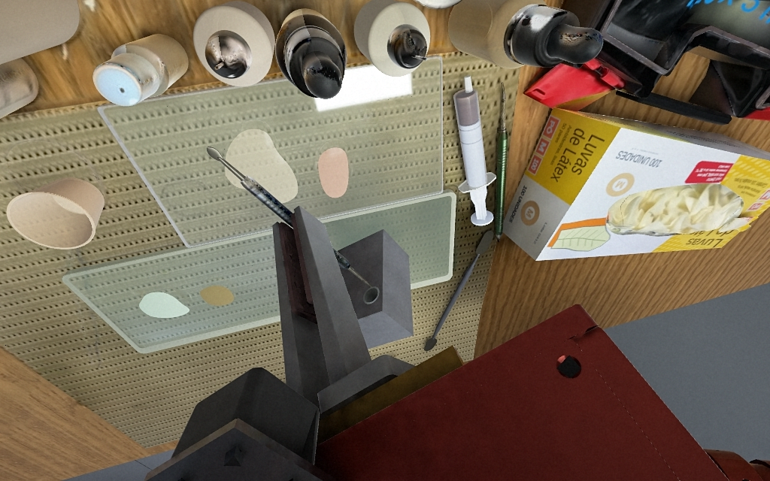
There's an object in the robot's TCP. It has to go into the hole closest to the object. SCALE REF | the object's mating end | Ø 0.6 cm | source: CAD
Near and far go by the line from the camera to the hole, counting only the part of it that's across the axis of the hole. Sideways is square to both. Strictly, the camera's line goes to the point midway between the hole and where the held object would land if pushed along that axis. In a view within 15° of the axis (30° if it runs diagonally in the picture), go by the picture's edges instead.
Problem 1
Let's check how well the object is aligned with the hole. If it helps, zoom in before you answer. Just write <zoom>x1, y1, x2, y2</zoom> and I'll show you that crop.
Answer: <zoom>320, 230, 420, 330</zoom>
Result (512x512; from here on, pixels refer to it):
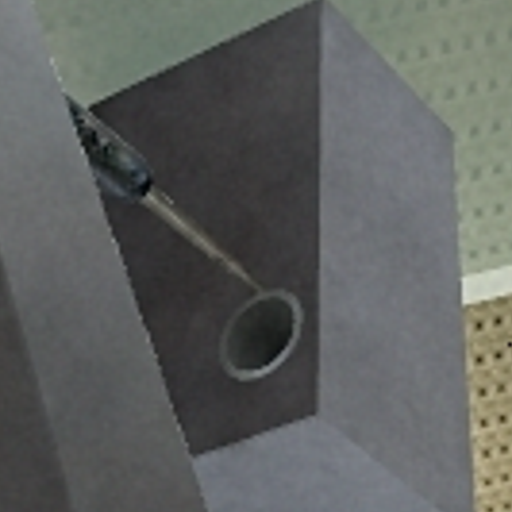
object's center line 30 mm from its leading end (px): (110, 161)
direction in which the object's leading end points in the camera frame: [0.56, 0.58, 0.59]
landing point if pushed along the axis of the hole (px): (276, 302)
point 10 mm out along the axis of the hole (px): (212, 295)
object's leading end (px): (263, 291)
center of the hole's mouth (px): (260, 334)
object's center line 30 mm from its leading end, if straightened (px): (111, 164)
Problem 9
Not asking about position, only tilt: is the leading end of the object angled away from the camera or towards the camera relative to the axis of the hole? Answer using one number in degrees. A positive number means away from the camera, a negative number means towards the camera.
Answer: -0.9
